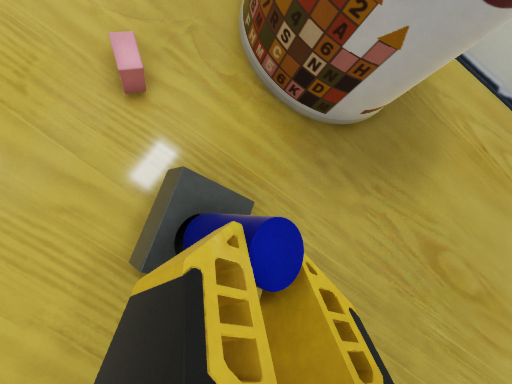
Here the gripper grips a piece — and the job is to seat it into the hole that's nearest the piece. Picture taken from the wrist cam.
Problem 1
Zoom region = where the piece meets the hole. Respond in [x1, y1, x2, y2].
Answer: [150, 140, 300, 290]
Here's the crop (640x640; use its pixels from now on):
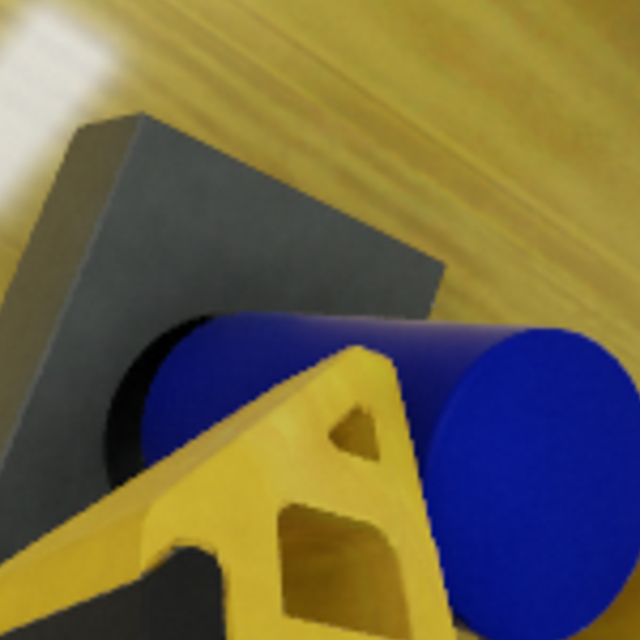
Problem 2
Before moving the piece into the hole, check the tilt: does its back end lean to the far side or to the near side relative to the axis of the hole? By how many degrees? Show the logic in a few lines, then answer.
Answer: If it were straight, the piece would be seen about 28° from end-on
It's seen about 29° from end-on
Its back end leans 29 - 28 = 1° to the far side, so its leading end points to the near side
Answer: Far side, 1 degree
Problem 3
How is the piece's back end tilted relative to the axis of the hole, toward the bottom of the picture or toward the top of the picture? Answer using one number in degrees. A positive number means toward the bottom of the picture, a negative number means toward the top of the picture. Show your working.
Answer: Leading end at (244, 422)
50 mm back along its center line: (495, 475)
If it were straight, that would be at (487, 488)
The difference has a component of 14.4 px toward the top of the picture
At about 10.83 px/mm, that's 14.4 / 10.83 = 1.3 mm
Its back end leans asin(1.3 / 50) = 1° that way, so its leading end points toward the bottom of the picture
Answer: -1
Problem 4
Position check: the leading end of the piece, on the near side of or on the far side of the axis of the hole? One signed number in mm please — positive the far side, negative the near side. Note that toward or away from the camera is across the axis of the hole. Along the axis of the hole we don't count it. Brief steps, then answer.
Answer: Leading end at (244, 422), hole at (221, 433)
Gap along the axis ≈ 4.9 mm
Pushed straight in, it lands at (227, 418)
Its miss has a component of 0.9 px to the far side
Scale that way ≈ 6.85 px/mm
Offset = 0.9 / 6.85 = 0.1 mm
Answer: 0.1
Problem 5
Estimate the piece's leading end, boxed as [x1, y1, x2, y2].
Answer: [139, 312, 338, 535]
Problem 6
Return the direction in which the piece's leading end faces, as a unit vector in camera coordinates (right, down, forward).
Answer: [-0.61, 0.04, 0.79]
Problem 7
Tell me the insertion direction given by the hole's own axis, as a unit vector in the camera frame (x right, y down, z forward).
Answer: [-0.60, 0.01, 0.80]
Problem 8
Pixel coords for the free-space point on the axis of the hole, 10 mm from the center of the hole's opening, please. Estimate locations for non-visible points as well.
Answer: (257, 443)
